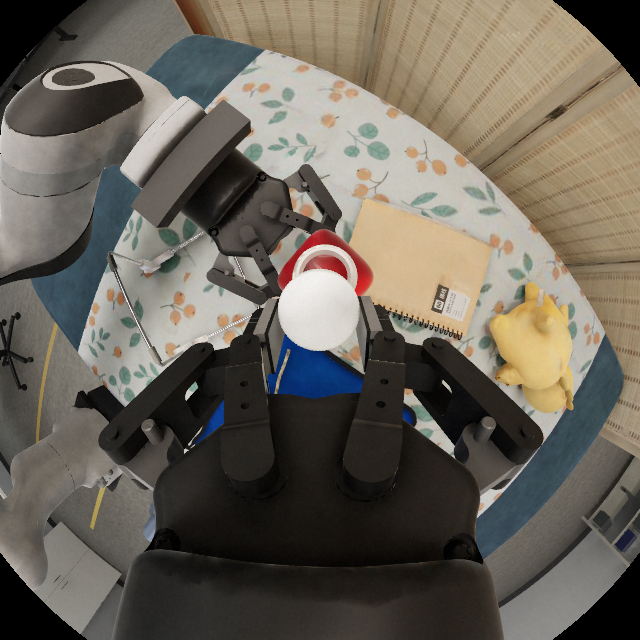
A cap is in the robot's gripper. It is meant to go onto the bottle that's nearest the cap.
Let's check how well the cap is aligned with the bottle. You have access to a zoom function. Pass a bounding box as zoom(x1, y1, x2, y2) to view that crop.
zoom(200, 210, 390, 400)
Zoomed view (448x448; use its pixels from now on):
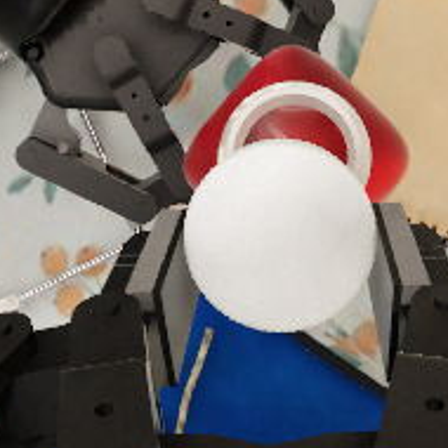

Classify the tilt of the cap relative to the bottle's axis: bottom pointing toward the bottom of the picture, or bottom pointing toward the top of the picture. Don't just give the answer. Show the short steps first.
Bottom at [281, 227]
10 mm back along its center line: [280, 235]
If it were straight, that would be at [280, 230]
The difference has a component of 5.0 px toward the bottom of the picture
At about 4.65 px/mm, that's 5.0 / 4.65 = 1.1 mm
Its rear end leans asin(1.1 / 10) = 6° that way, so its bottom points toward the top of the picture
Answer: Up

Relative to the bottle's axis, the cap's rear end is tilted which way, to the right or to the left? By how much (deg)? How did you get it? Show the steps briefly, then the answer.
Bottom at [281, 227]
10 mm back along its center line: [280, 235]
If it were straight, that would be at [280, 230]
The difference has a component of 0.5 px to the right
At about 4.66 px/mm, that's 0.5 / 4.66 = 0.1 mm
Its rear end leans asin(0.1 / 10) = 1° that way, so its bottom points to the left
Answer: 1 degree right

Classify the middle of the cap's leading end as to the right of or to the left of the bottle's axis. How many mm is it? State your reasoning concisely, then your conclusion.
Bottom at [281, 227], bottle at [294, 154]
Gap along the axis ≈ 6.1 mm
Pushed straight on, it lands at [282, 225]
Its miss has a component of 11.6 px to the left
Scale that way ≈ 4.2 px/mm
Offset = 11.6 / 4.2 = 2.8 mm
Answer: 2.8 mm left

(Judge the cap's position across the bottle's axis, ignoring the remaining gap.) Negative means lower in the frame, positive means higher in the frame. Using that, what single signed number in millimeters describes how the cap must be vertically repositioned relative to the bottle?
+17.1 mm

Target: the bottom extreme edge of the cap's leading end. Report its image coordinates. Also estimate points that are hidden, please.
[282, 312]

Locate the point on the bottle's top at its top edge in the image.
[294, 85]

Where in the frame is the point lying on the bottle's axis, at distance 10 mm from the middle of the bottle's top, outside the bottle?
[293, 151]

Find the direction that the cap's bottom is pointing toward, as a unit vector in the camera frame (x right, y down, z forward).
[0.02, -0.22, 0.98]

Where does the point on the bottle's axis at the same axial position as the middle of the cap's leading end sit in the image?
[293, 152]
